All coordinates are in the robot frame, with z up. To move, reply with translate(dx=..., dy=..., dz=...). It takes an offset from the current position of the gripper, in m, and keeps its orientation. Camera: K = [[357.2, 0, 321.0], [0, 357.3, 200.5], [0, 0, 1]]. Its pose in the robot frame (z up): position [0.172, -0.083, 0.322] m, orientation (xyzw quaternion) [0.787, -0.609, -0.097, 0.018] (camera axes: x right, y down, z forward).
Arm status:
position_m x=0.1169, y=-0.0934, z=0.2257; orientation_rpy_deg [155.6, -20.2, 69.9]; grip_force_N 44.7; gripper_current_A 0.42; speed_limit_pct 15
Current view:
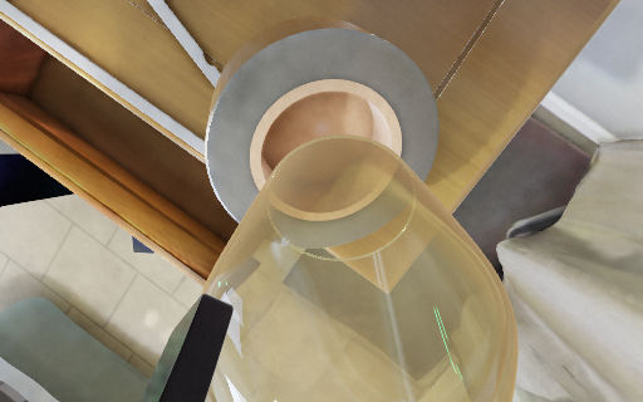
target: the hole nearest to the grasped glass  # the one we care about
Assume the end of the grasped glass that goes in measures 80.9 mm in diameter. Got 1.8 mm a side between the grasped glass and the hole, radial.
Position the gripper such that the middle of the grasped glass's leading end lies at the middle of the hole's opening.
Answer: translate(dx=0.0154, dy=0.0172, dz=-0.0645)
